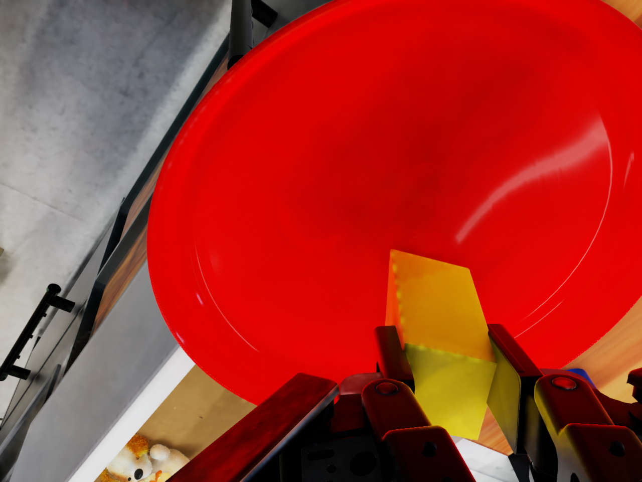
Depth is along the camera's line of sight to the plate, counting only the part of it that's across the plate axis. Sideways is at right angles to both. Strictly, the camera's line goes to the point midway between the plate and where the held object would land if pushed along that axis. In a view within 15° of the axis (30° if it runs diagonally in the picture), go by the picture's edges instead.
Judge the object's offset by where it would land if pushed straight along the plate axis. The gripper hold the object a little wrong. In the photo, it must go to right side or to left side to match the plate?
Right side
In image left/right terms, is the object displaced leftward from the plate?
Yes
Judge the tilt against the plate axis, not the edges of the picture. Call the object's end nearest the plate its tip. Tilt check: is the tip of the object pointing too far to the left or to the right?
right
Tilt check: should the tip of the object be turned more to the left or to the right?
left
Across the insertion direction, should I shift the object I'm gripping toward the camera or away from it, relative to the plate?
I should shift it toward the camera.
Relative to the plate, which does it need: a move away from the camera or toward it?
toward
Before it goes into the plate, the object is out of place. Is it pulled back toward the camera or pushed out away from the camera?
Pushed out
